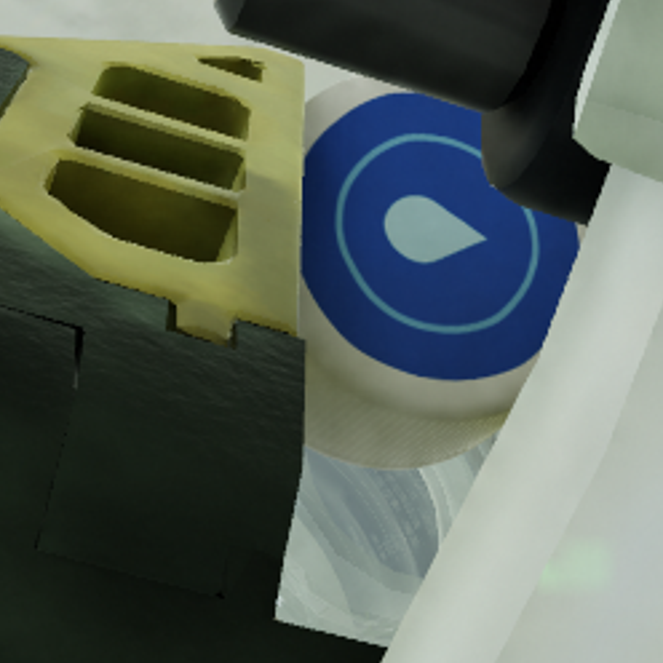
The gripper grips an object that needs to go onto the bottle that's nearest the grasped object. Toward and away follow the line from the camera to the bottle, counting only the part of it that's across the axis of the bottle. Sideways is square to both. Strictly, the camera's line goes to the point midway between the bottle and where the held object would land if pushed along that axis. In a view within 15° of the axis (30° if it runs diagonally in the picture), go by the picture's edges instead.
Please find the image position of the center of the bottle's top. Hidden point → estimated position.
(428,448)

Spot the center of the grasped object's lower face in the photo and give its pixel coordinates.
(379,294)

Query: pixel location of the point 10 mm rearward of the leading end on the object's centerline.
(416,254)

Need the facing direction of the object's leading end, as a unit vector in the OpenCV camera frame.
[-0.34, 0.42, 0.84]

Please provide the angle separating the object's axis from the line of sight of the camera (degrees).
26.9

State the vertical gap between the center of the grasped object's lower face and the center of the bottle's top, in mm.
3.6

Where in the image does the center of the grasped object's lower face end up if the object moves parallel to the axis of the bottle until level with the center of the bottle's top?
(363,310)

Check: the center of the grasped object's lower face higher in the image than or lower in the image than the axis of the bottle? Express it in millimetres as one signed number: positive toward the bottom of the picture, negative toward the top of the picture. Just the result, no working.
-12.8

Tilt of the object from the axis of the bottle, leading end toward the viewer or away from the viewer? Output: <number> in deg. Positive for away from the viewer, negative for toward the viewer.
+7.2

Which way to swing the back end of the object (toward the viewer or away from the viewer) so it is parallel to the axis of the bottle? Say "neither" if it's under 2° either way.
away

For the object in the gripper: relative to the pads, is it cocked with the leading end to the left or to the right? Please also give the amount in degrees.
1.2° left

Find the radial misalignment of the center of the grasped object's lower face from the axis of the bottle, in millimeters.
13.4
